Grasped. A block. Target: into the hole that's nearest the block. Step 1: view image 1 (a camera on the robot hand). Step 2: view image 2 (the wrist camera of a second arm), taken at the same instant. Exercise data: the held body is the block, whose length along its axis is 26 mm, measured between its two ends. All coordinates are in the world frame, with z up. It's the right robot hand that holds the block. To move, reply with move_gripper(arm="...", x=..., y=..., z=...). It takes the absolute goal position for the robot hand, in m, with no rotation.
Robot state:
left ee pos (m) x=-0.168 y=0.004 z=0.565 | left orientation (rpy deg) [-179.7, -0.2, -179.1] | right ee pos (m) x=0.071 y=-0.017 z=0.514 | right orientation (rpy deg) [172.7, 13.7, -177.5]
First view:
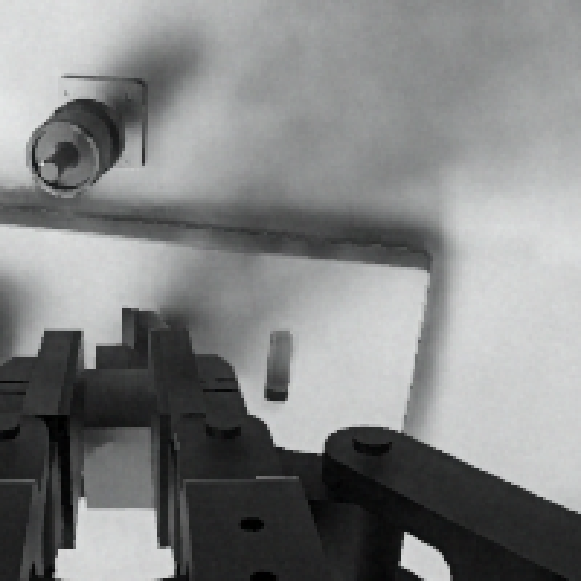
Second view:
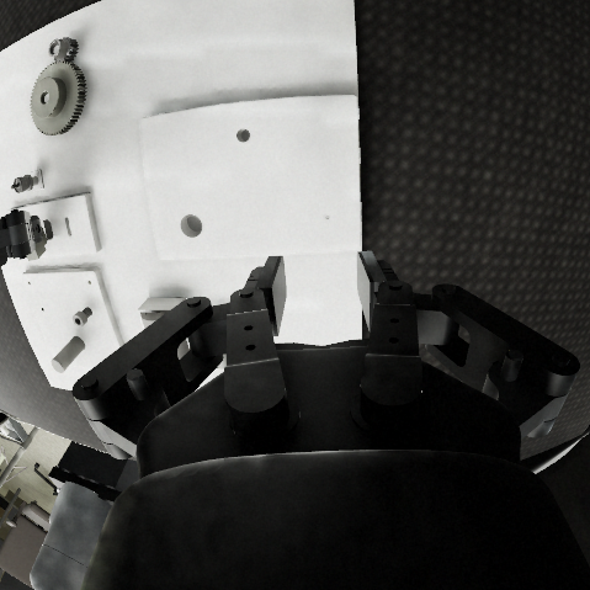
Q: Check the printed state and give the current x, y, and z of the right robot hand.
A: x=0.071 y=-0.017 z=0.514

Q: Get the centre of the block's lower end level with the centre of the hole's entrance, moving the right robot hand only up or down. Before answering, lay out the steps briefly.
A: Now at x=0.071 y=-0.017 z=0.514
Move by x=0.000 y=0.000 z=-0.006
x: 0.071 + 0.000 = 0.071
y: -0.017 + 0.000 = -0.017
z: 0.514 - 0.006 = 0.508
Answer: move_gripper(arm="right", x=0.071, y=-0.017, z=0.508)
